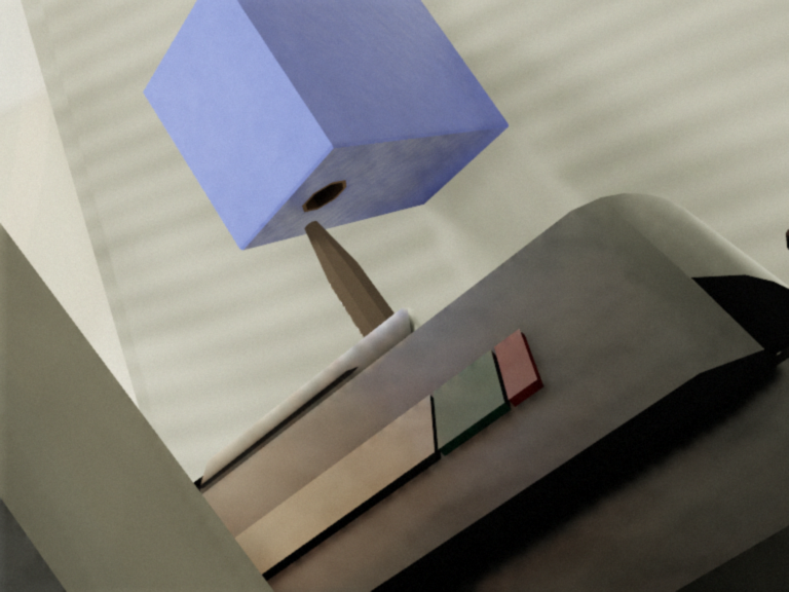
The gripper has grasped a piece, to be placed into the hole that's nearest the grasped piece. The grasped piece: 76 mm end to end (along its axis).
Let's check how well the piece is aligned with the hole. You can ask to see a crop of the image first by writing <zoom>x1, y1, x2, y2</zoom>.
<zoom>200, 140, 420, 360</zoom>
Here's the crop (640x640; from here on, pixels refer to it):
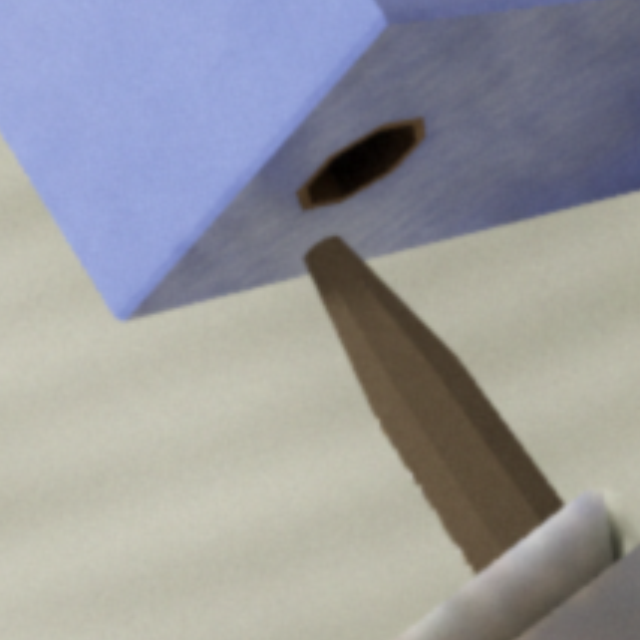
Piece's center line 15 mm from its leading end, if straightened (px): x=440, y=435
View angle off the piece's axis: 68°
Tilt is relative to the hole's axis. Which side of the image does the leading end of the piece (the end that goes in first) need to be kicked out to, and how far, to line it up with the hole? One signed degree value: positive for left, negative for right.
-2°
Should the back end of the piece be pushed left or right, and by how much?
Left, 2°
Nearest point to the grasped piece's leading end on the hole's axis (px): x=386, y=201
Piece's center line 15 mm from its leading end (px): x=442, y=427
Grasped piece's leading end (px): x=319, y=246
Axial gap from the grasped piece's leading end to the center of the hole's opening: 3.0 mm
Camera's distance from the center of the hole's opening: 14.1 cm
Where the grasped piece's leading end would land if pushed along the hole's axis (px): x=296, y=209
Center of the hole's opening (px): x=362, y=164
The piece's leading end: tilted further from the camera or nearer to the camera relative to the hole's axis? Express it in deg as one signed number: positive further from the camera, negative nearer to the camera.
+5
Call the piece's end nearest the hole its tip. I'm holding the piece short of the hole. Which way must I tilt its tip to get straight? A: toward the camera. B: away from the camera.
A
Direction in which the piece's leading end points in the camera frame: [-0.55, -0.80, 0.24]
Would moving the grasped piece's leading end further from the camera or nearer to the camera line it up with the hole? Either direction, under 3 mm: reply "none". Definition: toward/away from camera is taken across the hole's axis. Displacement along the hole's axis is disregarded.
none
